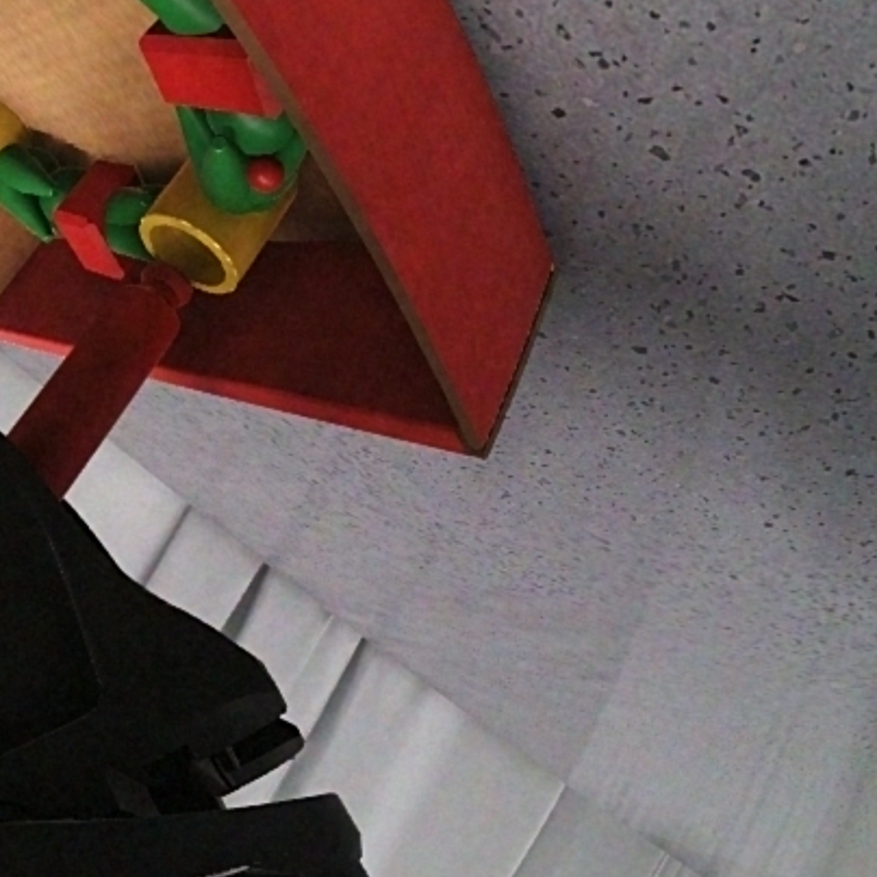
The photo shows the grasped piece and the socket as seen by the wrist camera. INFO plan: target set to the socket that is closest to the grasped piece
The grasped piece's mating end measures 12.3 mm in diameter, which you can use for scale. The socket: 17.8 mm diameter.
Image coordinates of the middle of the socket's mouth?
x=186, y=256

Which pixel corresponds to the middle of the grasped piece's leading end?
x=170, y=278

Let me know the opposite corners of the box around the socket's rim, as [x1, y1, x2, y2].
[149, 224, 225, 285]

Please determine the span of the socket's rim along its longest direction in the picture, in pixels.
90 px

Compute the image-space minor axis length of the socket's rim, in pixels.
39 px

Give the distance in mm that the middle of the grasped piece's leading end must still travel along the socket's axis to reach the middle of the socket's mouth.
1.2 mm

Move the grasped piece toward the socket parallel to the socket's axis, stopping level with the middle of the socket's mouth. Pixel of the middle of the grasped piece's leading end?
x=173, y=274

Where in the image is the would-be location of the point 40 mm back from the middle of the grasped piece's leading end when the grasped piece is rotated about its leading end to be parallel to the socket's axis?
x=64, y=424

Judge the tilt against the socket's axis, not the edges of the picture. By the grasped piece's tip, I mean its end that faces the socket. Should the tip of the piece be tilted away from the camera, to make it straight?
No

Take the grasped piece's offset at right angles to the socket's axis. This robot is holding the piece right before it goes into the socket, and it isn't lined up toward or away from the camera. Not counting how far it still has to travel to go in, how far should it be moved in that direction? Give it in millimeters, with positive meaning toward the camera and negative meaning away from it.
+11.7 mm

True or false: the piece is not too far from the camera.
False

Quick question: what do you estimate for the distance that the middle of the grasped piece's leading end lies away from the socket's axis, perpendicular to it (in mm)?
11.7 mm
